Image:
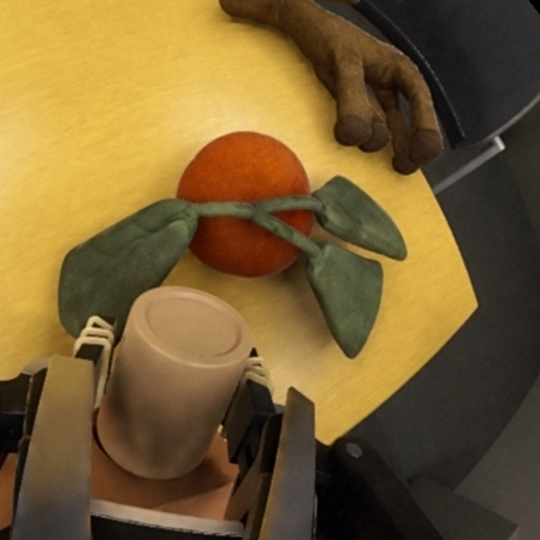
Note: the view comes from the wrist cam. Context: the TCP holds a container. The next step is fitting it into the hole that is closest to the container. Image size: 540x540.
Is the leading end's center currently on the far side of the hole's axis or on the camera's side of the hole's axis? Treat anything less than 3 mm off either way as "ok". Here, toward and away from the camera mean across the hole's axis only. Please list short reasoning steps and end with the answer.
Leading end at (154,427), hole at (146,429)
Gap along the axis ≈ 7.5 mm
Pushed straight in, it lands at (150,439)
Its miss has a component of 8.7 px towards the camera
Scale that way ≈ 1.73 px/mm
Offset = 8.7 / 1.73 = 5.0 mm
=> camera's side

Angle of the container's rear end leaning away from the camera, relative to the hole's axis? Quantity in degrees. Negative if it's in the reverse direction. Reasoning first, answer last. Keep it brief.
Leading end at (154,427)
50 mm back along its center line: (190,330)
If it were straight, that would be at (192,316)
The difference has a component of 11.8 px towards the camera
At about 1.46 px/mm, that's 11.8 / 1.46 = 8.1 mm
Its rear end leans asin(8.1 / 50) = 9° that way, so its leading end points away from the camera
=> -9

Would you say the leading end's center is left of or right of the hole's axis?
right

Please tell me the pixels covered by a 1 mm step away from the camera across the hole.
1.7
